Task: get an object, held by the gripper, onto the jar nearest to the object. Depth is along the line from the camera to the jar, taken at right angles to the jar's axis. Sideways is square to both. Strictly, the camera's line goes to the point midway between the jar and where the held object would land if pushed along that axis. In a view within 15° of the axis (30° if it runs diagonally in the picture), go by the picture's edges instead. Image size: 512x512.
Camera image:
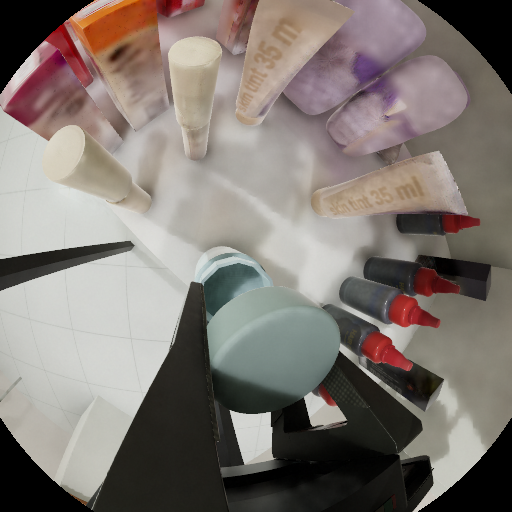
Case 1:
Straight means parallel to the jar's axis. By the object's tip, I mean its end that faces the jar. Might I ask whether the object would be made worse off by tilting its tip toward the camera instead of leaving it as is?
Yes
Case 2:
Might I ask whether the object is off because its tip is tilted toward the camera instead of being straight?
Yes
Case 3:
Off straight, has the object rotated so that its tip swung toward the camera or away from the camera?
Toward the camera
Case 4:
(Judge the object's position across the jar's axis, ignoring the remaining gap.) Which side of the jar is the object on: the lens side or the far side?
the far side
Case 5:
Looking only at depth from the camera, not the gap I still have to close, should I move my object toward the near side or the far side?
Toward the near side.
